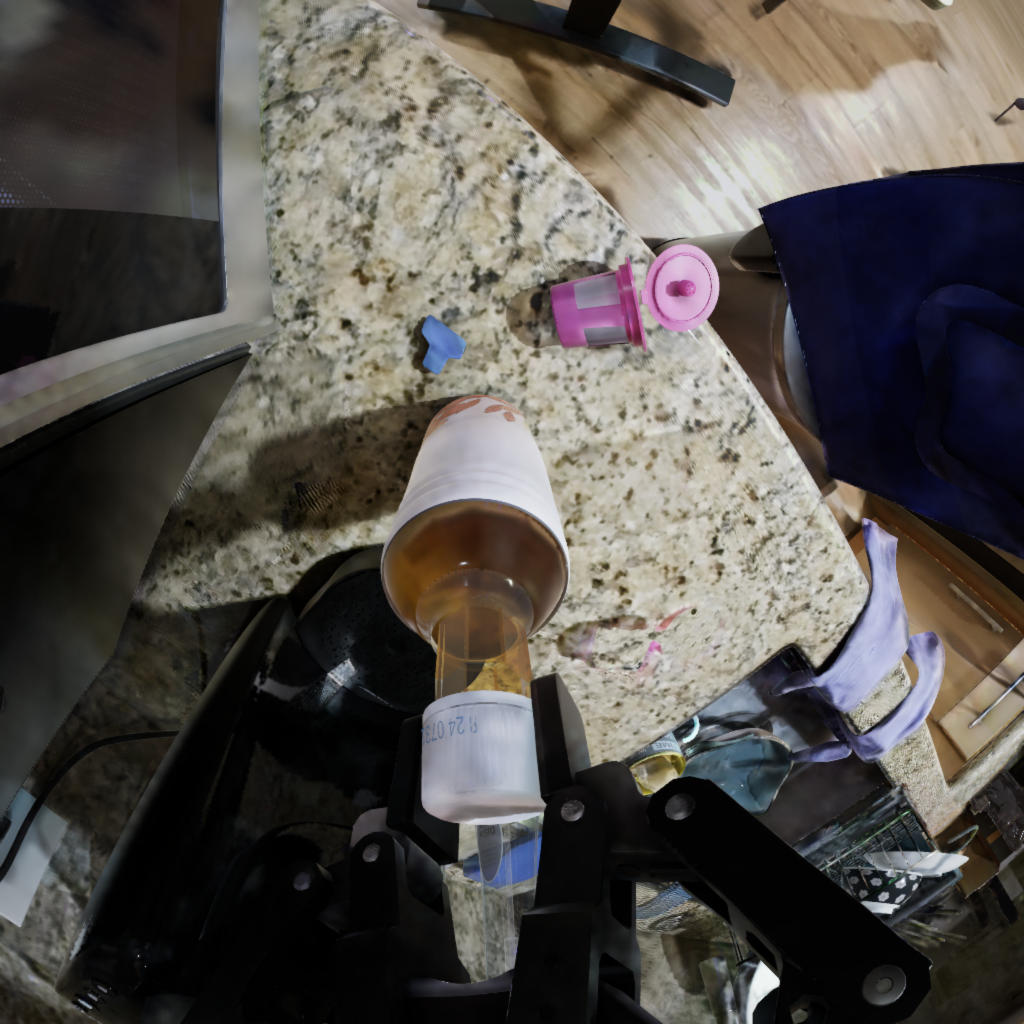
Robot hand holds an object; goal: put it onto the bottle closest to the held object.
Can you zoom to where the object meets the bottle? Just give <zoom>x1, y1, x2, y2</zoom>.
<zoom>380, 620, 650, 890</zoom>
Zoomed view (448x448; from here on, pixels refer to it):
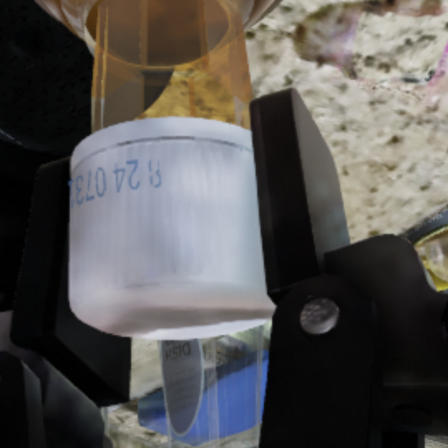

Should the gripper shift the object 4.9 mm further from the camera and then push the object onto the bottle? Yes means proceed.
No. That move goes the wrong way. Tilt the object's rear end 15.4° nearer to the camera, pivoting on its leading end. Move the object 4.9 mm nearer to the camera. Then push it straight on.

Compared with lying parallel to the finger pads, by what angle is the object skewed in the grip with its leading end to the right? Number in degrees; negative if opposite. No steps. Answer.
4.4
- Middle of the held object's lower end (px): [171, 163]
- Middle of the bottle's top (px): [171, 122]
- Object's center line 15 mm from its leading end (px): [176, 254]
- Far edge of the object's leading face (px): [172, 203]
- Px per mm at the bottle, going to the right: 6.6
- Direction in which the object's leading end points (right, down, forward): [-0.07, -0.65, 0.75]
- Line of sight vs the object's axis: 63.7°
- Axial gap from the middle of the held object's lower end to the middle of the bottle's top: 4.1 mm
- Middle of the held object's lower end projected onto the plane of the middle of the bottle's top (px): [171, 144]
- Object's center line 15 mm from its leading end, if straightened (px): [173, 241]
